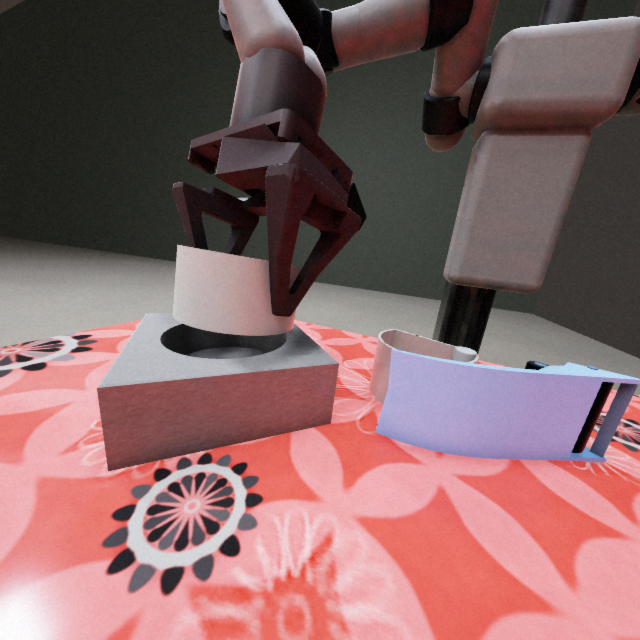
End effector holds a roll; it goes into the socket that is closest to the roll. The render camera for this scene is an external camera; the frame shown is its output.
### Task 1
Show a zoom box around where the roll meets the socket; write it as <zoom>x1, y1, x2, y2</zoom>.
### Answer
<zoom>100, 190, 380, 470</zoom>
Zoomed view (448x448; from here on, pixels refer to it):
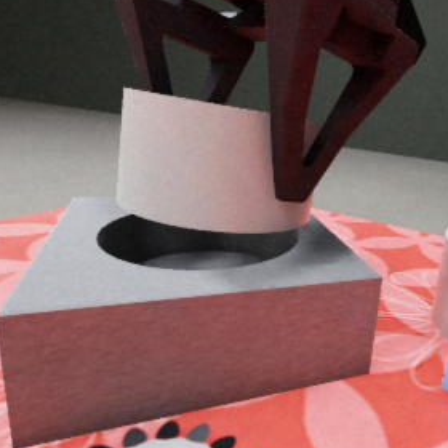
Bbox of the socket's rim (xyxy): [96, 205, 298, 270]
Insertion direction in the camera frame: [-0.11, 0.96, 0.26]
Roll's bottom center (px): (219, 205)
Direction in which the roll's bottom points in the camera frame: [-0.17, 0.97, 0.19]
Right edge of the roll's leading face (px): (307, 214)
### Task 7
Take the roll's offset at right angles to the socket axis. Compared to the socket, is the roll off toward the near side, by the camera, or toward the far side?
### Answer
Toward the far side, 3.7 mm.
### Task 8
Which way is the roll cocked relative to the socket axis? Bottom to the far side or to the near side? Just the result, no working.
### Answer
Near side
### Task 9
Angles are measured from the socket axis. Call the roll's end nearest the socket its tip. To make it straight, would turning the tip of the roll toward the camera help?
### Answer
No
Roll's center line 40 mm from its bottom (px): (230, 118)
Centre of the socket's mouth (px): (205, 231)
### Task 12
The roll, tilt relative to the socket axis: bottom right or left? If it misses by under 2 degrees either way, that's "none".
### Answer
Left
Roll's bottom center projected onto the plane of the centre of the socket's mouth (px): (219, 228)
